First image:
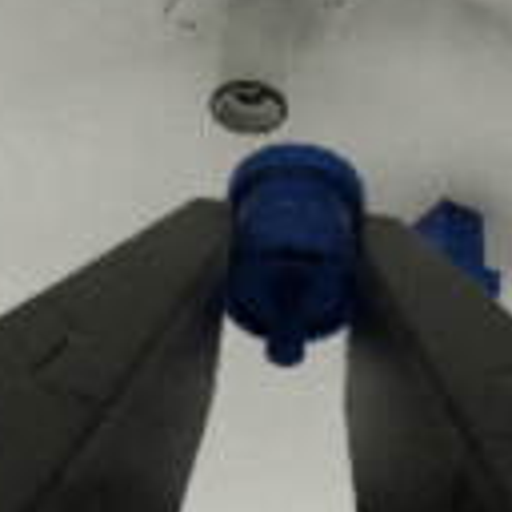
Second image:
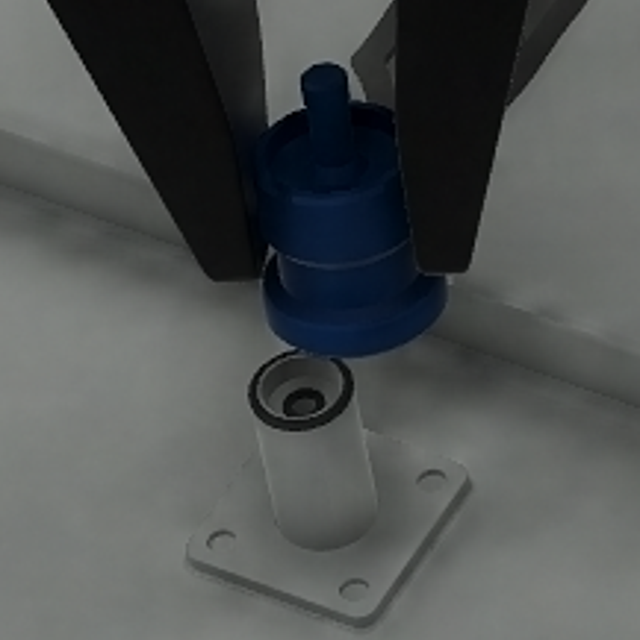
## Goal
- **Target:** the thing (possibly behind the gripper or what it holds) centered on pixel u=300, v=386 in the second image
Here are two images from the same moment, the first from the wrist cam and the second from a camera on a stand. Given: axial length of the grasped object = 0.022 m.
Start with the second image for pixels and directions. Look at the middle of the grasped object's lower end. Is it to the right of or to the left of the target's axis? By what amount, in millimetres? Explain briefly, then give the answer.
Leading end at (357, 305), target at (300, 386)
Gap along the axis ≈ 10.1 mm
Pushed straight on, it lands at (374, 389)
Its miss has a component of 72.3 px right
Scale that way ≈ 12.72 px/mm
Offset = 72.3 / 12.72 = 5.7 mm
Answer: right, 5.7 mm
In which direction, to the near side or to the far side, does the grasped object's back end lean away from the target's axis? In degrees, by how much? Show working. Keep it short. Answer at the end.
Leading end at (357, 305)
20 mm back along its center line: (324, 99)
If it were straight, that would be at (322, 133)
The difference has a component of 36.0 px to the far side
At about 9.56 px/mm, that's 36.0 / 9.56 = 3.8 mm
Its back end leans asin(3.8 / 20) = 11° that way, so its leading end points to the near side
Answer: far side, 11°
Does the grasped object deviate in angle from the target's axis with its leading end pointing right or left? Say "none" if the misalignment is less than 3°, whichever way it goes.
none
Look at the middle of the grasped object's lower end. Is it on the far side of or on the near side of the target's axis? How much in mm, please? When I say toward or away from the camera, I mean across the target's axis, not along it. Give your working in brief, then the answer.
The second image: leading end at (357, 305), target at (300, 386)
The first image: leading end at (296, 194), target at (247, 111)
Let g be the gap along the axis, d the offset away from the second image's camera, and s the offset to the right in the second image
s ≈ 5.7 mm
In the second image it looks 5.3 mm out along the axis: 0.66 g + 0.75 d = 5.3
In the first image it looks 7.9 mm out along the axis: 0.75 g - 0.63 d - 0.17 s = 7.9
Solving: g = 10.2 mm, d = -1.9 mm
Answer: near side, 1.9 mm
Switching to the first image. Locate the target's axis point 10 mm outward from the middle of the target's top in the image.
(239, 184)
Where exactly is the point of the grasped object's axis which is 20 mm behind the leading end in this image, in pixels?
(284, 337)
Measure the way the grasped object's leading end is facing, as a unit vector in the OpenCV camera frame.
[0.08, -0.61, 0.79]
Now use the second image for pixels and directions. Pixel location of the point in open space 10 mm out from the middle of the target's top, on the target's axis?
(282, 303)
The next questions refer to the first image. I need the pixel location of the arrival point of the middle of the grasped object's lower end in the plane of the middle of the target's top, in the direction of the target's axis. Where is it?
(302, 119)
